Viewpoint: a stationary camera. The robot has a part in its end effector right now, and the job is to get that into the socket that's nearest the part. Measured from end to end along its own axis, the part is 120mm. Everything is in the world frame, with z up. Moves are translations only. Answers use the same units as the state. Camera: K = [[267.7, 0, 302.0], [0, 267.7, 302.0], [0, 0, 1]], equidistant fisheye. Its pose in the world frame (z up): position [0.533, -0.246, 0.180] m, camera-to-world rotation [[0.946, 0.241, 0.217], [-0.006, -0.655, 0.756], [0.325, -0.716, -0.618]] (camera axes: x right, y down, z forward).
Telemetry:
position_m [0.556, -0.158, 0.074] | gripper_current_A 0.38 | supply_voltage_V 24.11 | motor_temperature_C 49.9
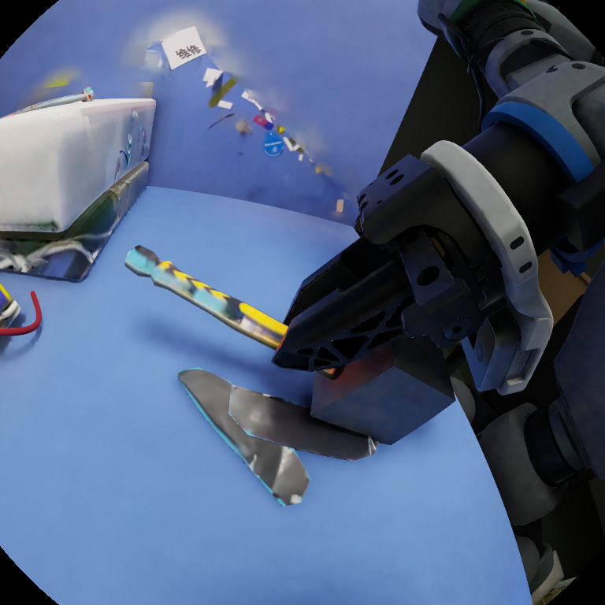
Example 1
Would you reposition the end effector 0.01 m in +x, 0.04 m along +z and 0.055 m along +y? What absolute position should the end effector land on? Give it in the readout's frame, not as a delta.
[0.566, -0.103, 0.114]
